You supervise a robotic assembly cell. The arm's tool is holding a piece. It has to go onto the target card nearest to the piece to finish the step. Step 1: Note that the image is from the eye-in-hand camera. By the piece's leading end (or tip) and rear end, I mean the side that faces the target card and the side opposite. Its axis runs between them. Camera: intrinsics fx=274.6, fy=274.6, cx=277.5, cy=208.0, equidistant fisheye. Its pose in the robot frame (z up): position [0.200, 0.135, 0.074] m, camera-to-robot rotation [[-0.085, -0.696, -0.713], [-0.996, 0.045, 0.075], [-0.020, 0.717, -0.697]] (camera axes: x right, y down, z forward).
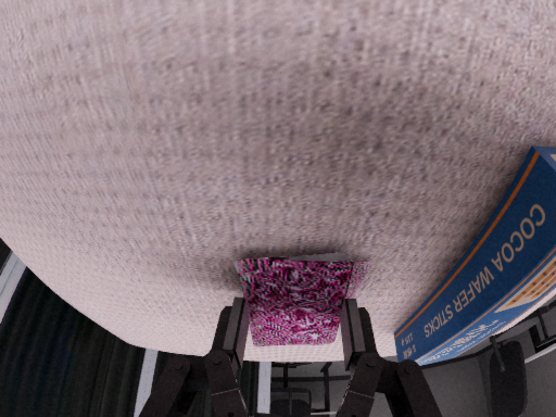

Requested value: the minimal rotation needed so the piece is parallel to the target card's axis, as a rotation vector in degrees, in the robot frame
[-1, -12, 0]
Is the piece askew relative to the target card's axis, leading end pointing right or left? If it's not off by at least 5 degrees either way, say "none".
none
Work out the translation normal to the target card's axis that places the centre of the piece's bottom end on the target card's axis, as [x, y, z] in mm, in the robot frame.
[-0.2, -0.8, 0.0]
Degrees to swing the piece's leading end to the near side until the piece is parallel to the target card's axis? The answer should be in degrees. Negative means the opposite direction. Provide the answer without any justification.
12
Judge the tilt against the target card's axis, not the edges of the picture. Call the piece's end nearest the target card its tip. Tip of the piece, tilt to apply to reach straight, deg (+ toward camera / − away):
12°
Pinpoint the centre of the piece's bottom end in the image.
[295, 309]
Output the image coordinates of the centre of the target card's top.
[296, 296]
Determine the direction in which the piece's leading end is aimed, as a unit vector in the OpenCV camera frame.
[0.02, -0.56, 0.83]
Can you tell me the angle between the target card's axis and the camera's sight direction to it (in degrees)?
64 degrees
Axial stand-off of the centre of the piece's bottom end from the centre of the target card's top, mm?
8.8 mm
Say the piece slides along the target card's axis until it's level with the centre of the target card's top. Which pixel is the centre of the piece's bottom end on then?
[295, 296]
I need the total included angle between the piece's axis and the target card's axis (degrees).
12 degrees
